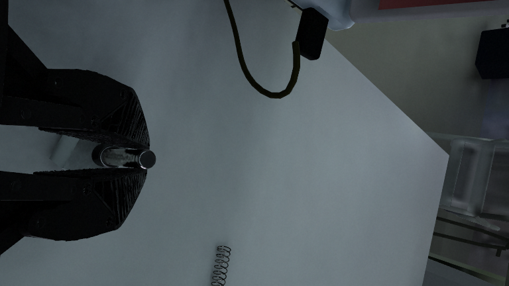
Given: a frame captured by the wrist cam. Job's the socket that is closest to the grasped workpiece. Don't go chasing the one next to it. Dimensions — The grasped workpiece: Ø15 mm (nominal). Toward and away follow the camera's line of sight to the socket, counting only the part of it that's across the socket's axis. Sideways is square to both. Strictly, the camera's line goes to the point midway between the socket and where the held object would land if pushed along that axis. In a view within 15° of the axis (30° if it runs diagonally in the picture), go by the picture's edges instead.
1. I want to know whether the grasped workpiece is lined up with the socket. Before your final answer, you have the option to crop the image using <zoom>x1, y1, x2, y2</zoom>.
<zoom>60, 100, 160, 200</zoom>
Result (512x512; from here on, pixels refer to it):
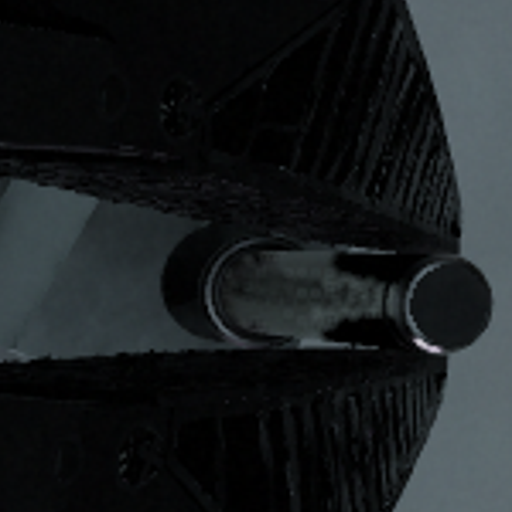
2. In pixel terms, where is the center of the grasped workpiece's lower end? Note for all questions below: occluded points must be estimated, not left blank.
x=258, y=291
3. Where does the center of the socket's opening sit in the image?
x=227, y=281
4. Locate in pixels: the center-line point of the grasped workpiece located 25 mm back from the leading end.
x=330, y=296
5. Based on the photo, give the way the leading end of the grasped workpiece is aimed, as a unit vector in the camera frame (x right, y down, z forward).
[-0.69, 0.01, 0.73]
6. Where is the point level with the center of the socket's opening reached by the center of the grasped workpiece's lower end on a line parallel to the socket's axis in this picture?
x=253, y=289
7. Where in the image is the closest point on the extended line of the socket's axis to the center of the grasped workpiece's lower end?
x=232, y=283
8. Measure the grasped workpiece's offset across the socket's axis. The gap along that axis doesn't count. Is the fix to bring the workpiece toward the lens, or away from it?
Toward the lens, 3 mm.
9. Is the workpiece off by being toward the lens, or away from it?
Away from the lens, 3 mm.
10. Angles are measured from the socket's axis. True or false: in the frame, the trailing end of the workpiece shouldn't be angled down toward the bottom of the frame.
False
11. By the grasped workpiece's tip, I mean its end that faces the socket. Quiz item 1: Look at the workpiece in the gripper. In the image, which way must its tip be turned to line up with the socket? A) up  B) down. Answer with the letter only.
A
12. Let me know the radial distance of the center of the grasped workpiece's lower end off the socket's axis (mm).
3 mm
